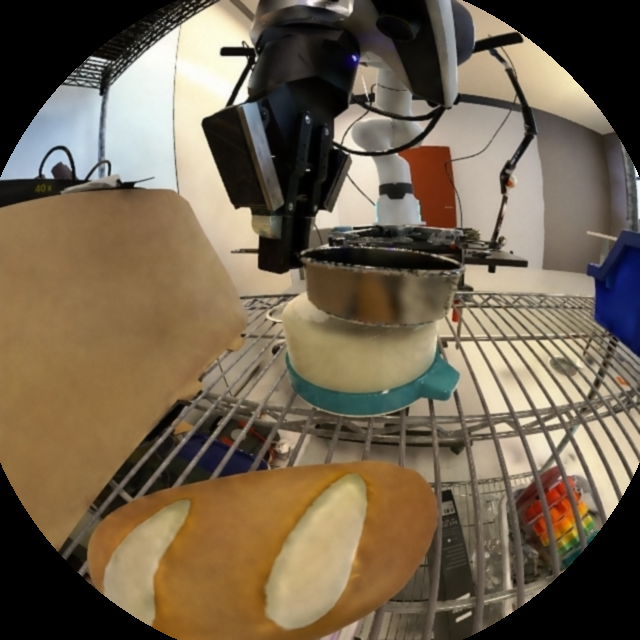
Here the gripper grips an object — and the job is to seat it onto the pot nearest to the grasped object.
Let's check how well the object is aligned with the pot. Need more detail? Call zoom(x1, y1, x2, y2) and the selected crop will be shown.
zoom(180, 160, 570, 550)
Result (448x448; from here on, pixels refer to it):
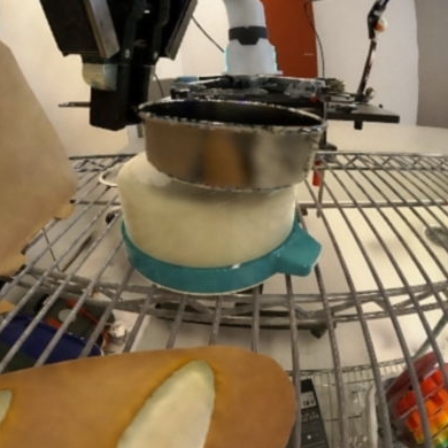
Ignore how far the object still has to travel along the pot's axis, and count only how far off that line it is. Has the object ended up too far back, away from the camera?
No
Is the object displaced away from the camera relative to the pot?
No
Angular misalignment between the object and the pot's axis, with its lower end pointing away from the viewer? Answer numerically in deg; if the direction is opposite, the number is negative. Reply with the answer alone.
-1.3
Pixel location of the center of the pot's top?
(206, 157)
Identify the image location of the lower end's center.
(228, 160)
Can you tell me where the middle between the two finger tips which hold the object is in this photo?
(118, 123)
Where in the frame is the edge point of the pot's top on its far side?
(207, 137)
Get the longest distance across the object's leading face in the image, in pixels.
161
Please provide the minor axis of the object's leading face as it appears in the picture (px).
51
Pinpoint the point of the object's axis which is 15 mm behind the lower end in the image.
(230, 133)
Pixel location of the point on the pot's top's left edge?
(125, 162)
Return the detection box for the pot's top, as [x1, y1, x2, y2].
[122, 136, 291, 194]
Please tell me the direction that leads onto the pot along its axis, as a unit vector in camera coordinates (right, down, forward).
[0.12, 0.92, 0.39]
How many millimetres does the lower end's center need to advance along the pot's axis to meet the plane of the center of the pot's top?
7.4 mm
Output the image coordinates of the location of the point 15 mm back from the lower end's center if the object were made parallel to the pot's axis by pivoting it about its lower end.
(227, 133)
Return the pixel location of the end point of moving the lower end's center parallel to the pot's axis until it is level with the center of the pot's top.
(228, 173)
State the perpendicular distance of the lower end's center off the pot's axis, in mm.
32.3
